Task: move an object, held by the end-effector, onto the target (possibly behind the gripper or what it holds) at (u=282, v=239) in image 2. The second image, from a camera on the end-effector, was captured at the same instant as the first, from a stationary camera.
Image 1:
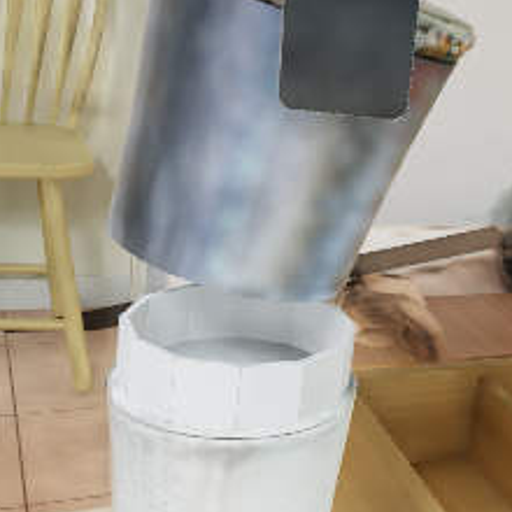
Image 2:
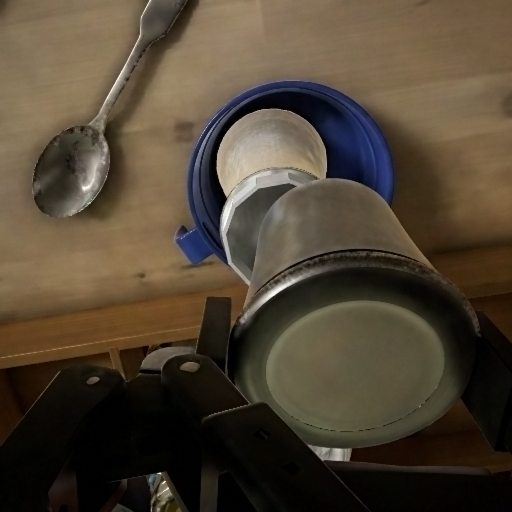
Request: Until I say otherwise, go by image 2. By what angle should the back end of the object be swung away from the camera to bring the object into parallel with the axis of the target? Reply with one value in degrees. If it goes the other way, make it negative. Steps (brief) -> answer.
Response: If it were straight, the object would be seen about 20° from end-on
It's seen about 32° from end-on
Its back end leans 32 - 20 = 12° further from the camera, so its leading end points nearer to the camera
=> -12
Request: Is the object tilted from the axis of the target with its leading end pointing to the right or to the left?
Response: Right
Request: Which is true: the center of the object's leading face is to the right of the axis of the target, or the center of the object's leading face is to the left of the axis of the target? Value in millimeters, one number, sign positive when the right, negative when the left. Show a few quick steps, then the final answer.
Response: Leading end at (327, 241), target at (282, 239)
Gap along the axis ≈ 8.9 mm
Pushed straight on, it lands at (324, 233)
Its miss has a component of 41.6 px to the right
Scale that way ≈ 2.78 px/mm
Offset = 41.6 / 2.78 = 15.0 mm
=> 15.0
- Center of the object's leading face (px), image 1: (230, 253)
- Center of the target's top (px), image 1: (242, 321)
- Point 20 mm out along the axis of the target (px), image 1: (251, 225)
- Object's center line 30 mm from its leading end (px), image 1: (275, 119)
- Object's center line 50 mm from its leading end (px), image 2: (347, 336)
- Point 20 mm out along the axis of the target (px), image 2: (285, 258)
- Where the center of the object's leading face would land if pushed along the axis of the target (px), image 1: (226, 293)
